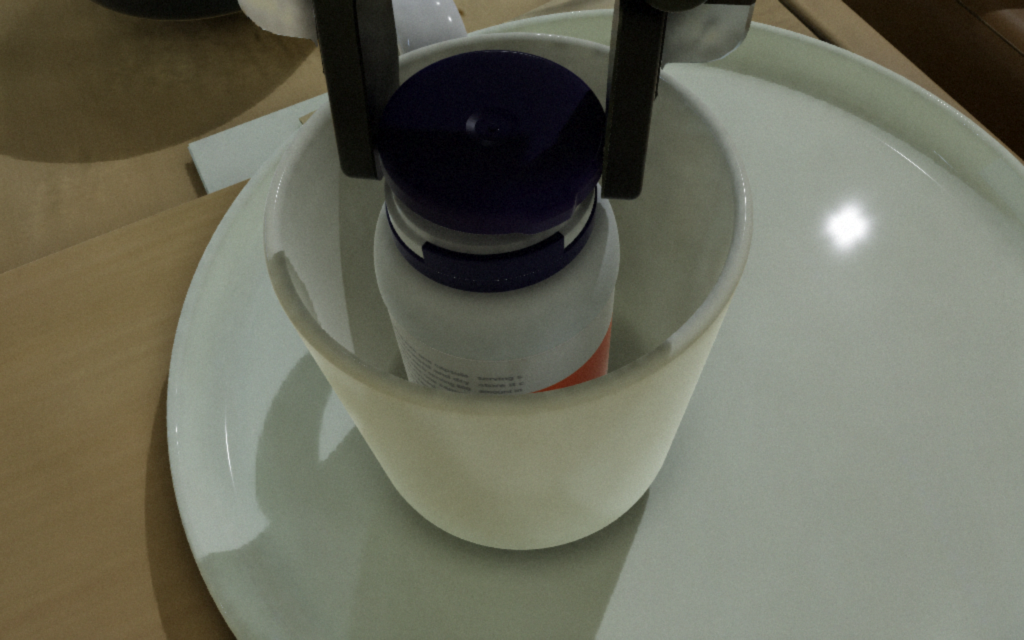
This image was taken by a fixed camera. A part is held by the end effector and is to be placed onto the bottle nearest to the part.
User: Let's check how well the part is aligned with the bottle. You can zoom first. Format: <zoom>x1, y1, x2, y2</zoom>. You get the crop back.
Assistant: <zoom>270, 0, 700, 430</zoom>
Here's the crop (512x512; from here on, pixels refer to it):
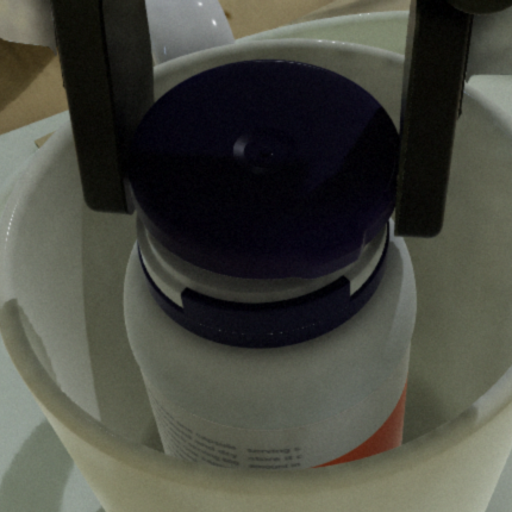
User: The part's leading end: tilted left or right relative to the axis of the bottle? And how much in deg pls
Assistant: Left, 2°
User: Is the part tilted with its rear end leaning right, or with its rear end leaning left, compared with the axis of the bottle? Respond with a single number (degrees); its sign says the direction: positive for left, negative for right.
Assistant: -2
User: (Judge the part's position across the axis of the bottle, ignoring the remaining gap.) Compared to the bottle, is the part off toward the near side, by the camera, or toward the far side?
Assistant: Toward the near side, 2.1 mm.
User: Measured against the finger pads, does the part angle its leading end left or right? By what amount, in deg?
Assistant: 0°
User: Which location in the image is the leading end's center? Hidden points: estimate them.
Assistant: (268, 176)
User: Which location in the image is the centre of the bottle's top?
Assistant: (259, 200)
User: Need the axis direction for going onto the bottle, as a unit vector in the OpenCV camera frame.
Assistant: [0.04, 0.54, 0.84]
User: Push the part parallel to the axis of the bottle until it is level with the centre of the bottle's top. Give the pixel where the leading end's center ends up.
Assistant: (270, 209)
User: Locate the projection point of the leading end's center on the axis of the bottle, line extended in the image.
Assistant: (256, 166)
